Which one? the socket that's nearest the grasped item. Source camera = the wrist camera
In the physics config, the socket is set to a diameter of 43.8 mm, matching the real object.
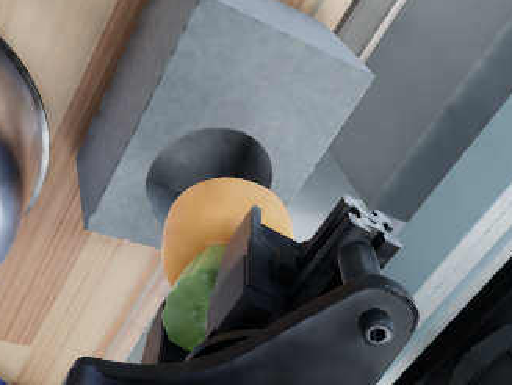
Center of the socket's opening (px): (210, 184)
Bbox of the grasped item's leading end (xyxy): [165, 176, 290, 280]
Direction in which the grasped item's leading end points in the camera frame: [0.01, -0.52, 0.85]
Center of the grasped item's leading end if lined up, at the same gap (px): (230, 235)
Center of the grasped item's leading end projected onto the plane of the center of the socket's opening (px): (207, 179)

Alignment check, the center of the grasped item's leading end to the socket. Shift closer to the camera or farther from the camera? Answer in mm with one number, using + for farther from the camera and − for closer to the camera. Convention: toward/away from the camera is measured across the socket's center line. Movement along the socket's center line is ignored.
2.3

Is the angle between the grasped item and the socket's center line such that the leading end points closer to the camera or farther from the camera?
Farther

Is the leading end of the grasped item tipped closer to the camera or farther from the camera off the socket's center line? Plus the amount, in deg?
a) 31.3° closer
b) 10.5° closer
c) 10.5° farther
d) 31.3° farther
c

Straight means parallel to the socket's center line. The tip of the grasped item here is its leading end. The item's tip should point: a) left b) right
a
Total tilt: 15.3°
